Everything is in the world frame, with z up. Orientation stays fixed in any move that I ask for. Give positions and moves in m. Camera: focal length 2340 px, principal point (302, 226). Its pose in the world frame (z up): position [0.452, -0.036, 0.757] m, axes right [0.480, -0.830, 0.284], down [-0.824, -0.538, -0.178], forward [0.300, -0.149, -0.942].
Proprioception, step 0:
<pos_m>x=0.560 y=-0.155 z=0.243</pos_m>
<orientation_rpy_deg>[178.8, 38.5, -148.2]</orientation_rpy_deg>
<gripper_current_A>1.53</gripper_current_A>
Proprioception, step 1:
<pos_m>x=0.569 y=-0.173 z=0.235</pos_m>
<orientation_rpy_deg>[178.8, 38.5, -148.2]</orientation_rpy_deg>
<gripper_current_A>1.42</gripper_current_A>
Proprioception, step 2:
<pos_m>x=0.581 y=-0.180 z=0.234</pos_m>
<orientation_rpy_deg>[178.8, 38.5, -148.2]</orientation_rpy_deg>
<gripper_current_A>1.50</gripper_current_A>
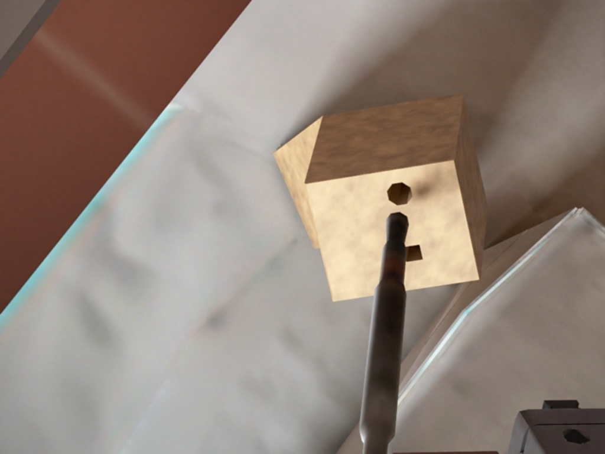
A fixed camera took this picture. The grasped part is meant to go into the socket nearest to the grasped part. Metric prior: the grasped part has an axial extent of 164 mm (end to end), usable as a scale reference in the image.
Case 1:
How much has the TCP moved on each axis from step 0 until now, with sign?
x=0.021 y=-0.025 z=-0.009
